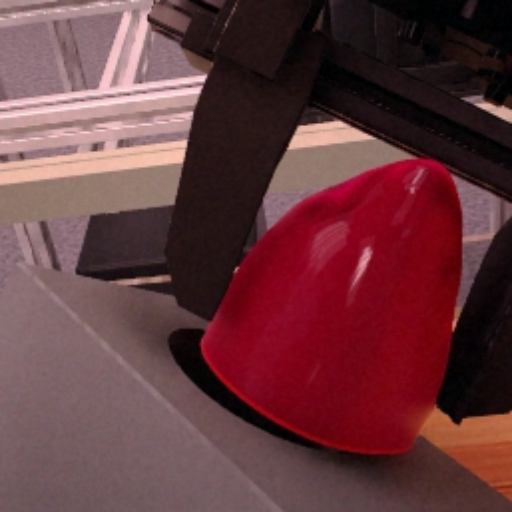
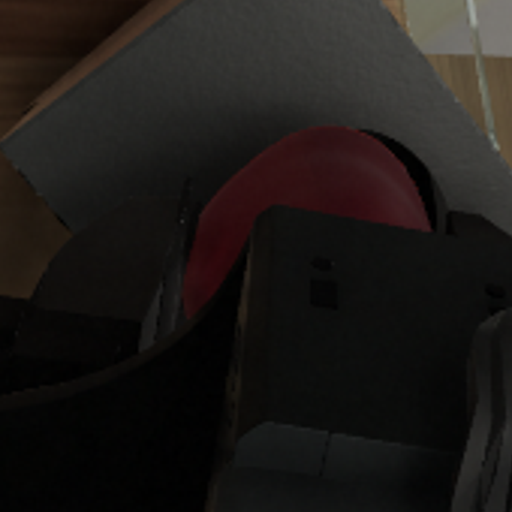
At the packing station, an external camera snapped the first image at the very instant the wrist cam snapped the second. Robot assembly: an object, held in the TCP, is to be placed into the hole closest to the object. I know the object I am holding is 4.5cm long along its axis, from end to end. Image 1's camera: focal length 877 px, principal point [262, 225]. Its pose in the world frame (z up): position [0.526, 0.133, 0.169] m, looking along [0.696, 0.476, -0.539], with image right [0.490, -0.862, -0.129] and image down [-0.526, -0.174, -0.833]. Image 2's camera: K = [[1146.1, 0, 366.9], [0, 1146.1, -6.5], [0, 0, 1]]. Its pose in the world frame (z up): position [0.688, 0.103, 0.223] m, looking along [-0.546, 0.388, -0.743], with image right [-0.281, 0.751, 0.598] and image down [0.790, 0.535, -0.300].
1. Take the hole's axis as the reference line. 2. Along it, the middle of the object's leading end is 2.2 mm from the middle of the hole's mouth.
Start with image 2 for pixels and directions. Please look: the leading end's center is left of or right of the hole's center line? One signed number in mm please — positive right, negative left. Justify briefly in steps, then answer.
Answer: Leading end at [315, 251], hole at [337, 260]
Gap along the axis ≈ 2.2 mm
Pushed straight in, it lands at [315, 247]
Its miss has a component of 20.1 px left
Scale that way ≈ 5.93 px/mm
Offset = 20.1 / 5.93 = 3.4 mm
Final answer: -3.4
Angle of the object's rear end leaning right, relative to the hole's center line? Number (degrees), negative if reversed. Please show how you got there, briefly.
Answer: Leading end at [315, 251]
10 mm back along its center line: [317, 271]
If it were straight, that would be at [318, 272]
The difference has a component of 0.1 px left
At about 6.34 px/mm, that's 0.1 / 6.34 = 0.0 mm
Its rear end leans asin(0.0 / 10) = 0° that way
Final answer: 0
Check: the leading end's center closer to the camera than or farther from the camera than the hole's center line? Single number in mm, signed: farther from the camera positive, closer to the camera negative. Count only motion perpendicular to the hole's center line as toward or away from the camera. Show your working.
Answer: Image 2: leading end at [315, 251], hole at [337, 260]
Image 1: leading end at [303, 392], hole at [277, 390]
Let g be the gap along the axis, d the offset away from image 2's camera, and s the offset to the right in image 2
s ≈ -3.4 mm
In image 2 it looks -2.1 mm out along the axis: 0.33 g + 0.94 d + 0.02 s = -2.1
In image 1 it looks 1.7 mm out along the axis: 0.96 g + 0.25 d - 0.1 s = 1.7
Solving: g = 2.2 mm, d = -2.9 mm
Final answer: -2.9
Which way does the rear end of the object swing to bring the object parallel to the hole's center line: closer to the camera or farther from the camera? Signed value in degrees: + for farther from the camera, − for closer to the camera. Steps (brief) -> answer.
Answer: Leading end at [315, 251]
10 mm back along its center line: [317, 271]
If it were straight, that would be at [318, 272]
The difference has a component of 0.9 px closer to the camera
At about 6.11 px/mm, that's 0.9 / 6.11 = 0.1 mm
Its rear end leans asin(0.1 / 10) = 1° that way, so its leading end points farther from the camera
Final answer: 1
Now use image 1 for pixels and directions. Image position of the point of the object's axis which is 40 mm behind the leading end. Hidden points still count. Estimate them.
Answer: [408, 183]
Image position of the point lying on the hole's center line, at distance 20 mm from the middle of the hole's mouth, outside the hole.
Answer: [326, 288]
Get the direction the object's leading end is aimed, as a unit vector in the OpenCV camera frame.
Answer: [-0.43, 0.89, 0.13]
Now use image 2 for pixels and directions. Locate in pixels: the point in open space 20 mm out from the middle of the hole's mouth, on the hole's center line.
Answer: [345, 304]
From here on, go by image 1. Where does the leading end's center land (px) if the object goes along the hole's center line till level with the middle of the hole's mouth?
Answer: [298, 403]
